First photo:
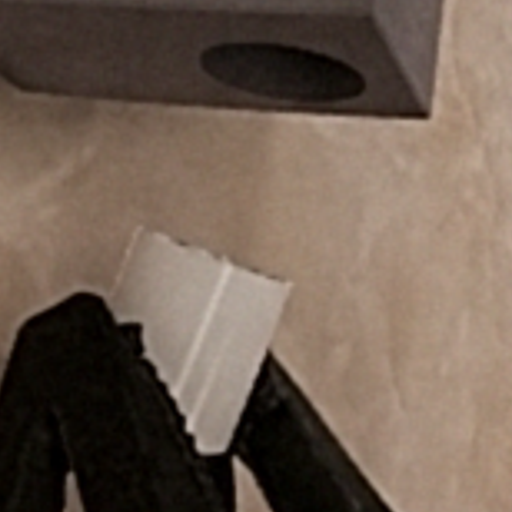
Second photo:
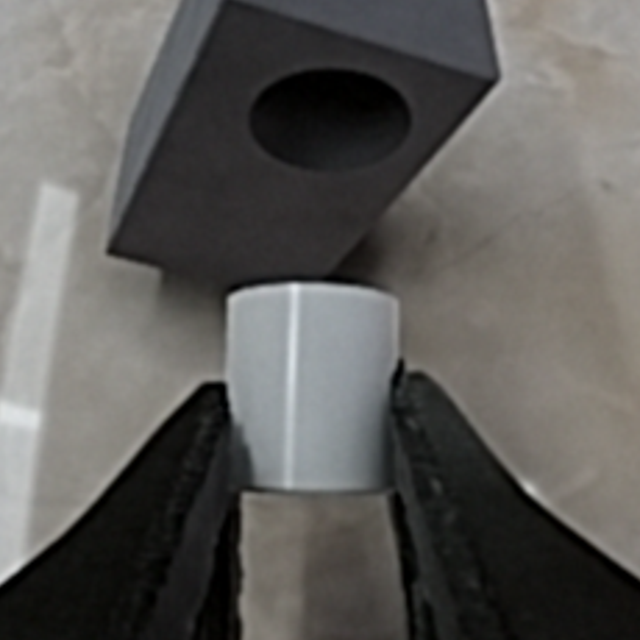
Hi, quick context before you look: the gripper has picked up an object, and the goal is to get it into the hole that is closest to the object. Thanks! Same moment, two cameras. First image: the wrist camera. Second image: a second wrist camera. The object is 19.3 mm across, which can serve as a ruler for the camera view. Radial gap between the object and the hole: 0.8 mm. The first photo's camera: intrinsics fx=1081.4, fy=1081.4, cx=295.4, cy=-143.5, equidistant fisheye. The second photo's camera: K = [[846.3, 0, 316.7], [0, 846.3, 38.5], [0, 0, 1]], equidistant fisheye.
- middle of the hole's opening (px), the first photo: (282, 74)
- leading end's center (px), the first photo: (214, 256)
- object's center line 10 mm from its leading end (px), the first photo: (184, 333)
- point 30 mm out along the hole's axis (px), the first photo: (241, 314)
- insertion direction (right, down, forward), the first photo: [0.15, -0.85, 0.50]
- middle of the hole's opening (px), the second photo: (330, 124)
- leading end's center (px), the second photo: (313, 303)
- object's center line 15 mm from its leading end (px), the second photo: (310, 432)
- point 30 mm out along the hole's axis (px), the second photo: (329, 339)
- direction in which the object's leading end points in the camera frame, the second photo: [0.02, -0.86, 0.50]
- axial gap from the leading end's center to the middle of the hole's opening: 23.5 mm
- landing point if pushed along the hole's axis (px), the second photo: (315, 143)
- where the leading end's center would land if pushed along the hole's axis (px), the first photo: (247, 72)

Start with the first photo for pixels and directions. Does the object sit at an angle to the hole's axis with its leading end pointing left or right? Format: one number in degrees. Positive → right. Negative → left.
+11

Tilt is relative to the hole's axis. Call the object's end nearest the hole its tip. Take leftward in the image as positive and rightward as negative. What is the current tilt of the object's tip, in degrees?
-11°

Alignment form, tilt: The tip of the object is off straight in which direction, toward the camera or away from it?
The tip is off straight by 10° toward the camera.

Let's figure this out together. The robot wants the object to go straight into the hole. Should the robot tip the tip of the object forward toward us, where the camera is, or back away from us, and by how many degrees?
Back away from us, 10 degrees.

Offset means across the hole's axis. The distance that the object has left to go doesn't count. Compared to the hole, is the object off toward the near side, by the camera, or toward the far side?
Toward the far side, 1.6 mm.

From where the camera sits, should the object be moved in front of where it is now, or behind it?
in front

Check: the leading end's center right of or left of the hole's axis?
left

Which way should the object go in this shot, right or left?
It should go right.

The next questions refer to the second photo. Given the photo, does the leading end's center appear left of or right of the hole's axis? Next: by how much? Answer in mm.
1.9 mm left
